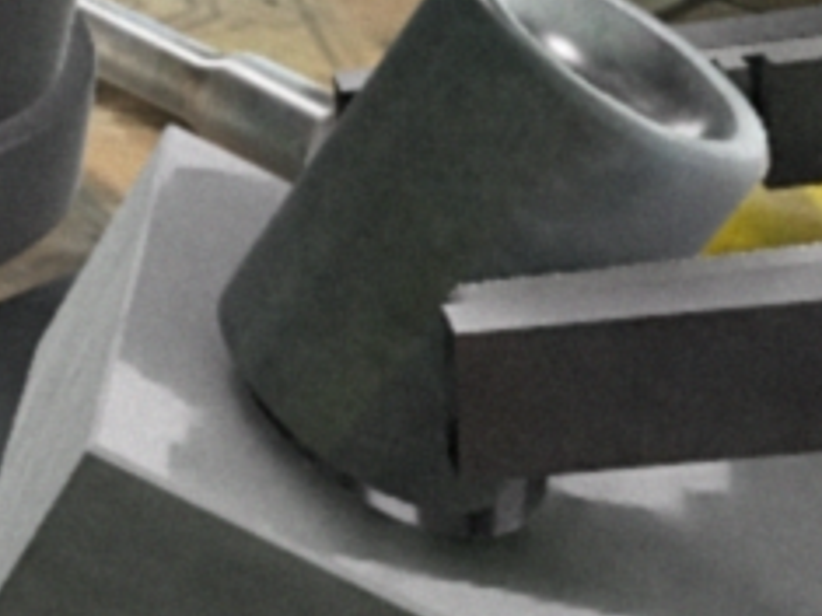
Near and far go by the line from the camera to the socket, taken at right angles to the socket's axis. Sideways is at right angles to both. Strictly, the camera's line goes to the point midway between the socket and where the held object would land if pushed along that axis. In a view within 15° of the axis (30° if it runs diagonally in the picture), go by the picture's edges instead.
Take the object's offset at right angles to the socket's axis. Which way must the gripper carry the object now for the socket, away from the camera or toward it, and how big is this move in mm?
Away from the camera, 3.2 mm.
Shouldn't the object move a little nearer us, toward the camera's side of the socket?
No
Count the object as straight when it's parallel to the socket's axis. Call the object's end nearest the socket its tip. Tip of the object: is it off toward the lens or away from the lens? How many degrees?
Toward the lens, 5°
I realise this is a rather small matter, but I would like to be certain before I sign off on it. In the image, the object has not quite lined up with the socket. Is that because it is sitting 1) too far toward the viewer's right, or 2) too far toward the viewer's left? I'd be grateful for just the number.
2
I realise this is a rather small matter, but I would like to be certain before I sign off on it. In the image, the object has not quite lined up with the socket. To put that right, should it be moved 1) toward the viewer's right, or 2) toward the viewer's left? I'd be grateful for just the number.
1
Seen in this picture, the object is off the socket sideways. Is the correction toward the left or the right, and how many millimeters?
Toward the right, 2.1 mm
